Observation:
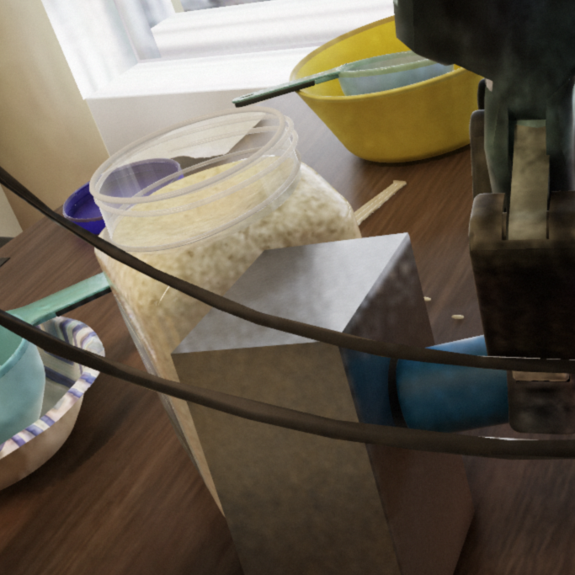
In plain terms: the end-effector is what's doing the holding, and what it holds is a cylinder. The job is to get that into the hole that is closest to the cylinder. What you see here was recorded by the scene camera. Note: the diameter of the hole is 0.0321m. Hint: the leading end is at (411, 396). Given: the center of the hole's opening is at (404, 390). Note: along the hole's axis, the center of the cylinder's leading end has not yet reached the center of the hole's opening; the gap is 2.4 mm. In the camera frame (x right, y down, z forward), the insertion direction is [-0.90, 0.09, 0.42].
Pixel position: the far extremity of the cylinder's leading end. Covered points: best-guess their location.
(424, 395)

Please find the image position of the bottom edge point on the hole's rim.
(407, 437)

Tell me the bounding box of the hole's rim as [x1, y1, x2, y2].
[388, 343, 419, 436]

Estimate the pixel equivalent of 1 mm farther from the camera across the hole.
1.0

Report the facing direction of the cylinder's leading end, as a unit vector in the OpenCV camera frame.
[-0.89, 0.22, 0.39]

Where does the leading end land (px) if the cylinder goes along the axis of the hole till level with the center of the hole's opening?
(404, 396)

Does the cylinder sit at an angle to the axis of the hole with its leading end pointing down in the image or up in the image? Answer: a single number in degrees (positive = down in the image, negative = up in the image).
7

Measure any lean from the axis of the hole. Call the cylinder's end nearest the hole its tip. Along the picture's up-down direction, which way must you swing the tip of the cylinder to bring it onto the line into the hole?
Upward

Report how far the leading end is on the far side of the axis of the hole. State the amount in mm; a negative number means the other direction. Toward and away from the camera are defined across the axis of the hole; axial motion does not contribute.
0.3

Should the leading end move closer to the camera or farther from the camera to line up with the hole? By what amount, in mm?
0.3 mm closer

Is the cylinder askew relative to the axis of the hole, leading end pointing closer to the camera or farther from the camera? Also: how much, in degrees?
1 degree closer

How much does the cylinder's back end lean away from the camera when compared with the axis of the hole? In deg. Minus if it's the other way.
1
